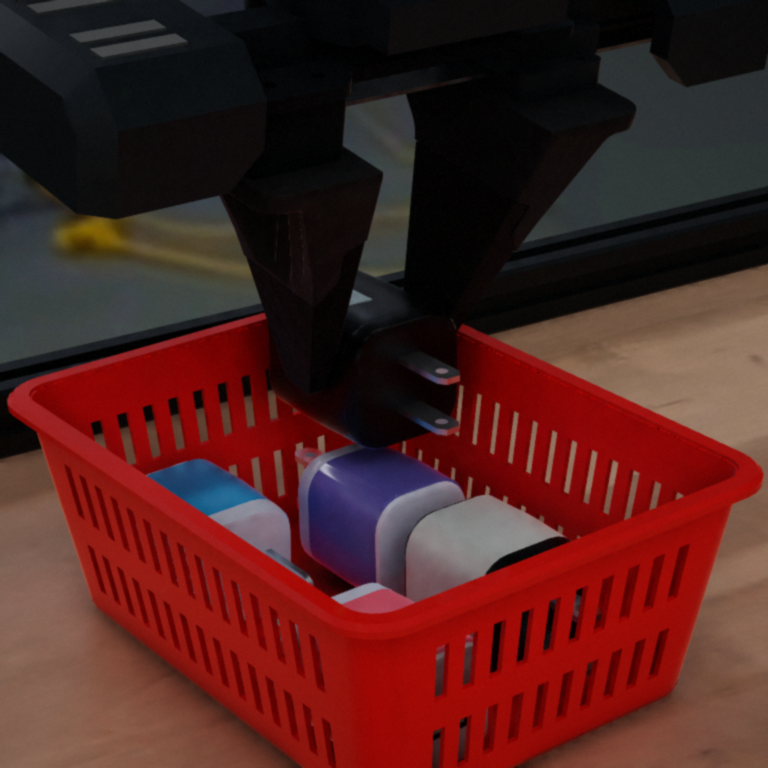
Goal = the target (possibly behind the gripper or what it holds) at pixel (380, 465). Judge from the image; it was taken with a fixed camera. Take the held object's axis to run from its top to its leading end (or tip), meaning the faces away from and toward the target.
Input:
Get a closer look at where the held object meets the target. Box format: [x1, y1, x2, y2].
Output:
[120, 220, 470, 570]
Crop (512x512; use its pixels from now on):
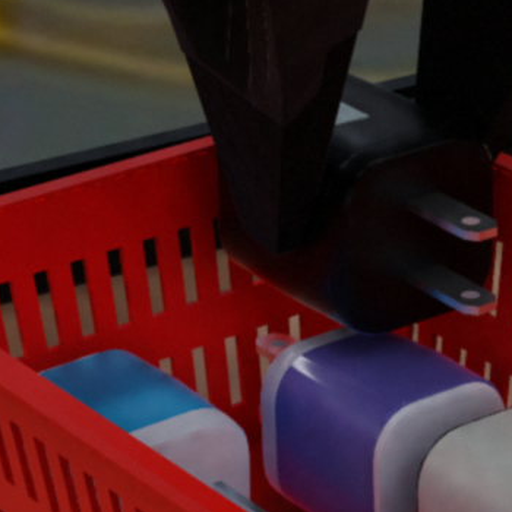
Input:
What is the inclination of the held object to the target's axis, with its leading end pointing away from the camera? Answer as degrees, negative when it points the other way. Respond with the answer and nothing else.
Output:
0
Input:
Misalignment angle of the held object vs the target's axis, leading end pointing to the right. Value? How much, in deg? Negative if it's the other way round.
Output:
-1
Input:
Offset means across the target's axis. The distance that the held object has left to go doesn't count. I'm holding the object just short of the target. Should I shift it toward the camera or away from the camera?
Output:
I should shift it toward the camera.
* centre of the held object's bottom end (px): (354, 289)
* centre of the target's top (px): (381, 358)
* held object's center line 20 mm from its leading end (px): (353, 178)
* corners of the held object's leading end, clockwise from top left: (231, 271), (346, 235), (480, 308), (362, 347)
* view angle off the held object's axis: 65 deg
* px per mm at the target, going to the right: 6.2
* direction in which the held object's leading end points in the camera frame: [0.00, 0.91, 0.41]
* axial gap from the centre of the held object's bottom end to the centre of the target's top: 3.1 mm
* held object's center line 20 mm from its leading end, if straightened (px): (351, 178)
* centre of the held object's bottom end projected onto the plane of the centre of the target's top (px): (354, 306)
